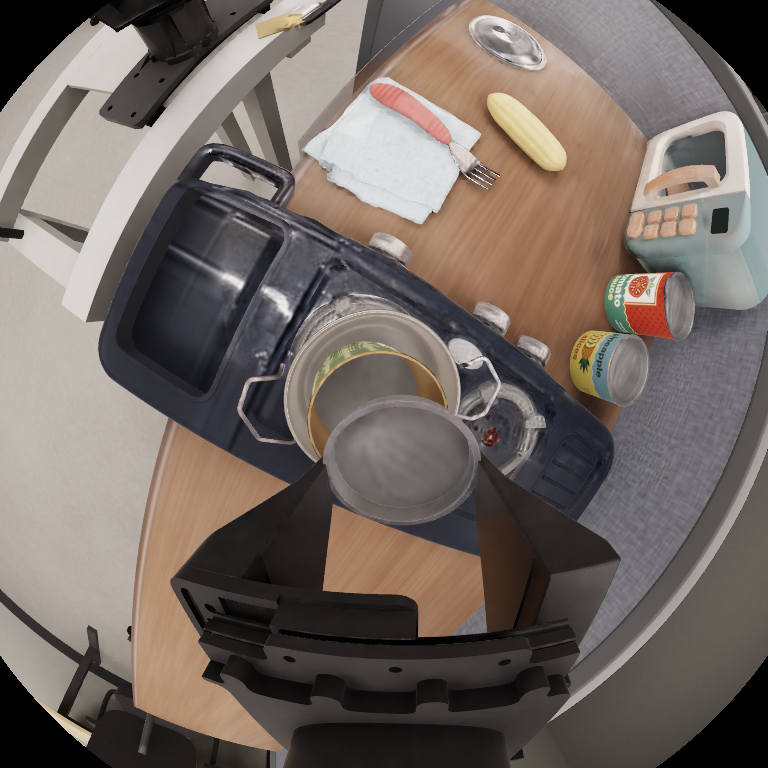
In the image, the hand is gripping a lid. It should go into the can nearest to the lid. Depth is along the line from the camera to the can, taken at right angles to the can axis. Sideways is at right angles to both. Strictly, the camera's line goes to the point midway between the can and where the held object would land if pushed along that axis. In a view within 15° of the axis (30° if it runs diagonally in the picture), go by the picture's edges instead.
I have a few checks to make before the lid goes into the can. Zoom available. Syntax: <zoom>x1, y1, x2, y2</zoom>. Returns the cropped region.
<zoom>260, 270, 590, 600</zoom>
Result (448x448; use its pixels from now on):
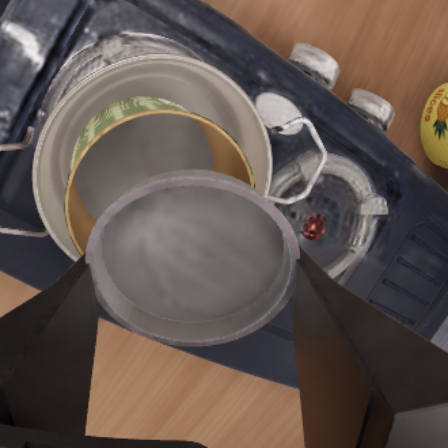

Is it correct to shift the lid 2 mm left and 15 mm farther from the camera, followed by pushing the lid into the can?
Not yet. That move goes the wrong way. Swing the lid's tail end 16° right and 5° closer to the camera, pivoting on its leading end. Shift the lid 2 mm left and 15 mm closer to the camera. Then guide it straight in.

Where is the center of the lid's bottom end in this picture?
(192, 253)

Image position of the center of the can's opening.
(162, 206)

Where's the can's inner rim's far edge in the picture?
(198, 279)

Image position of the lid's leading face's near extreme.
(152, 175)

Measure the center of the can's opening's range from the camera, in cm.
14.2 cm

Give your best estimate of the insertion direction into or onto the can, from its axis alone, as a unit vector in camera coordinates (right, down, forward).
[-0.16, -0.21, 0.97]

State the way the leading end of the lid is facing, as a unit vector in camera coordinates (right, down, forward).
[0.06, -0.39, 0.92]

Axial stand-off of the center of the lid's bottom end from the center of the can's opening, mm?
10 mm

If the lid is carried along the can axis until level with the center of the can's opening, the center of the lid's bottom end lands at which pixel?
(186, 241)

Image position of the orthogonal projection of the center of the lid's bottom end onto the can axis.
(167, 217)
